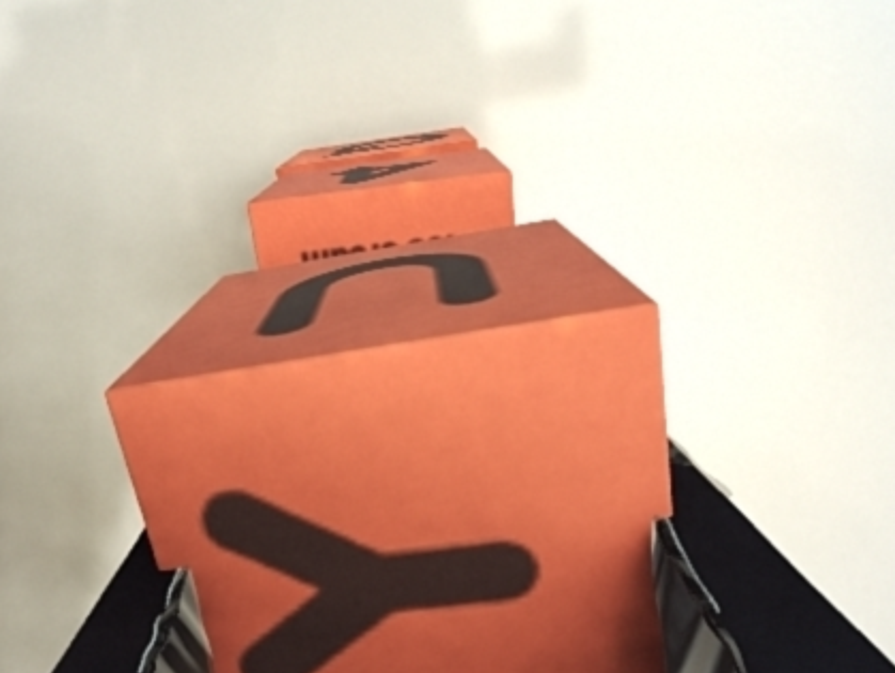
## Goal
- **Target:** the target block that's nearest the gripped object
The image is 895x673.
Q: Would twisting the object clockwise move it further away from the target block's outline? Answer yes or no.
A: No

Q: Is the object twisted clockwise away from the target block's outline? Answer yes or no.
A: No

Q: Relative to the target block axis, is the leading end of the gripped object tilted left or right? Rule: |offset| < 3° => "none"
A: none

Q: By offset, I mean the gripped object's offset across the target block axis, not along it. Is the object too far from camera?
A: Yes

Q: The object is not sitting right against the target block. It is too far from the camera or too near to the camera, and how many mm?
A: Too far from the camera, by 4.0 mm.

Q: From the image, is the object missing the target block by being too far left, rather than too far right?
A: No

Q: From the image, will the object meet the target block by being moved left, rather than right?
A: Yes

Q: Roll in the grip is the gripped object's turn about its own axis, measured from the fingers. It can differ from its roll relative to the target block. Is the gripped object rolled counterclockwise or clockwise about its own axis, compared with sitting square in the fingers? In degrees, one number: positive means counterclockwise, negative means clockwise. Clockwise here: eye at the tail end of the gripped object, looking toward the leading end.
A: 1
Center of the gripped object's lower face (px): [412, 403]
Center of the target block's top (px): [392, 315]
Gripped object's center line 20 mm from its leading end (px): [413, 458]
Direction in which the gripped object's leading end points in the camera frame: [0.05, -0.34, 0.94]
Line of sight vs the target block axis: 16°
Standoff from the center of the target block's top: 0.0348 m
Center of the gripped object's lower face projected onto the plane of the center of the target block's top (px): [411, 335]
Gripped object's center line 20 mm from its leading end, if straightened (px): [413, 461]
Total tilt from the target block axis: 1°
